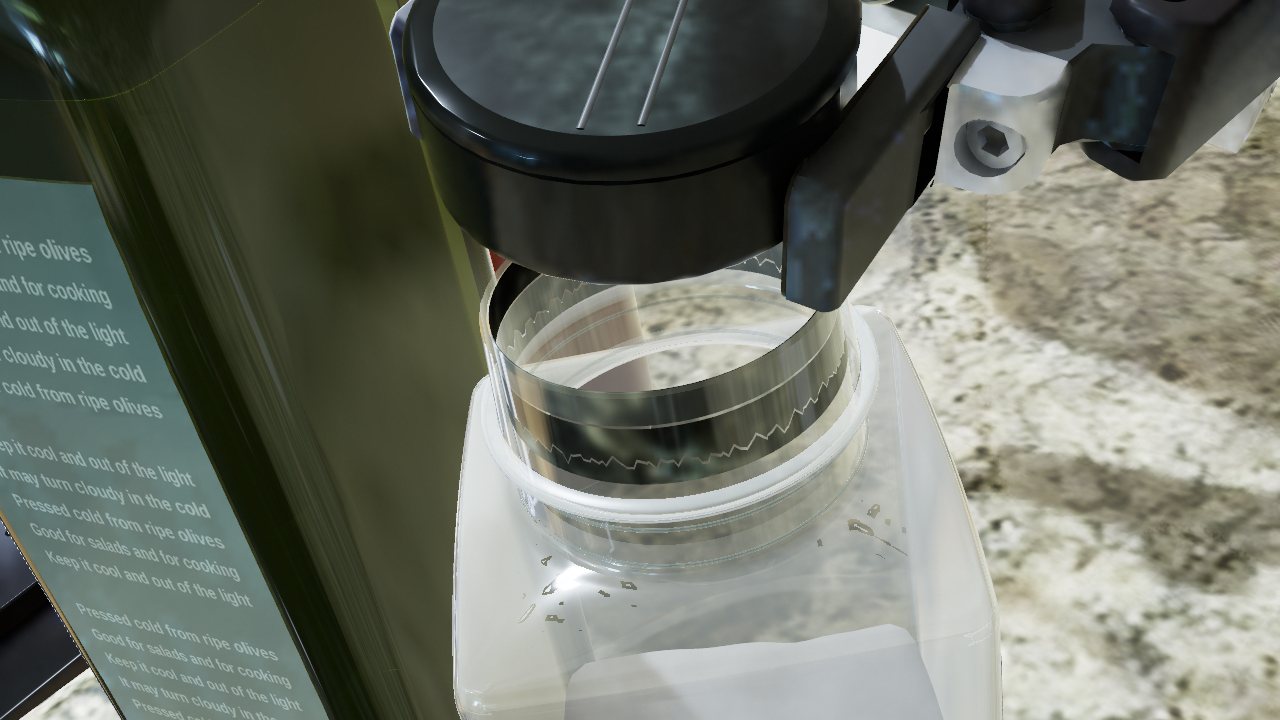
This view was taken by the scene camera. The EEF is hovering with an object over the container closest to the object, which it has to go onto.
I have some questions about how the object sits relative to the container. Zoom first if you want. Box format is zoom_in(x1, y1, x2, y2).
zoom_in(320, 0, 990, 670)
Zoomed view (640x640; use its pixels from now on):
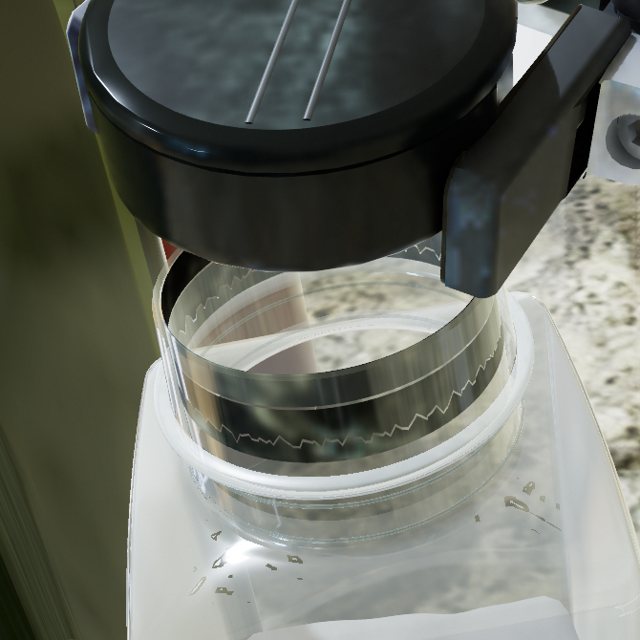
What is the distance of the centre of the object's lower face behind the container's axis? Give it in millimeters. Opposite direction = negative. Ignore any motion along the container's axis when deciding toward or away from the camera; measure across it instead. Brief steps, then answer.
Leading end at (307, 129), container at (322, 267)
Gap along the axis ≈ 17.4 mm
Pushed straight on, it lands at (326, 236)
Its miss has a component of 29.5 px away from the viewer
Scale that way ≈ 3.85 px/mm
Offset = 29.5 / 3.85 = 7.7 mm
Answer: 7.7
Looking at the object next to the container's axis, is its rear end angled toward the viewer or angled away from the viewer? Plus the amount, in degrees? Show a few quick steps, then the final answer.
Leading end at (307, 129)
10 mm back along its center line: (301, 69)
If it were straight, that would be at (295, 61)
The difference has a component of 7.0 px toward the viewer
At about 3.27 px/mm, that's 7.0 / 3.27 = 2.1 mm
Its rear end leans asin(2.1 / 10) = 12° that way, so its leading end points away from the viewer
Answer: Toward, 12°
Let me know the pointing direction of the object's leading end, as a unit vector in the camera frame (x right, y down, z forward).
[0.08, 0.65, 0.75]
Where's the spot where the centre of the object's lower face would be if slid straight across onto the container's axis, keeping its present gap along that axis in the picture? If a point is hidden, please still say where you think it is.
(302, 157)
